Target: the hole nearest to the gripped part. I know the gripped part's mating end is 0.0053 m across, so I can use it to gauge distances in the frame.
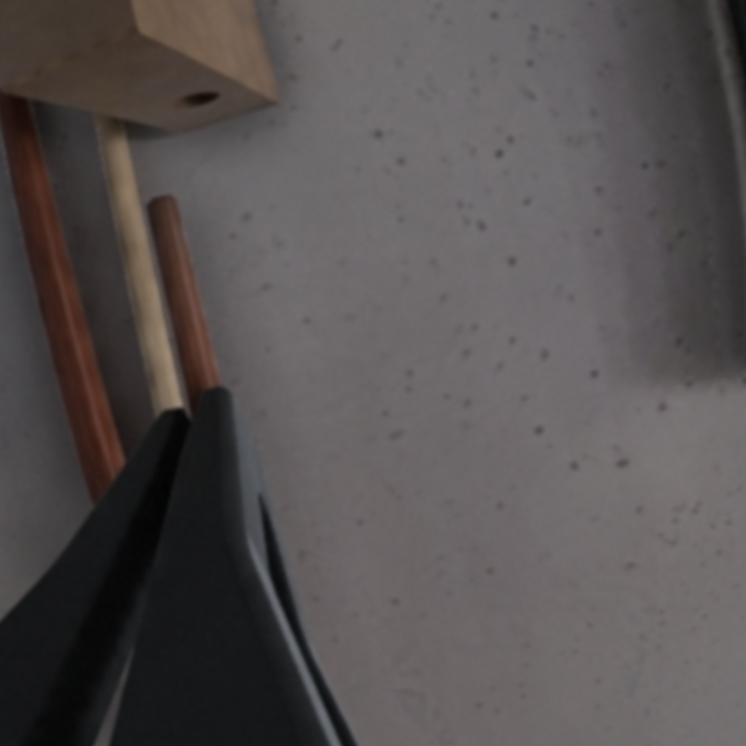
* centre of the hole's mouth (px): [195, 100]
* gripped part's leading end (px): [159, 197]
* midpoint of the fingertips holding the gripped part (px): [208, 424]
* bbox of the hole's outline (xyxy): [170, 91, 220, 108]
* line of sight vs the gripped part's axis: 82°
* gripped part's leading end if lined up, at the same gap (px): [214, 183]
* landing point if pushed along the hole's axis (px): [141, 115]
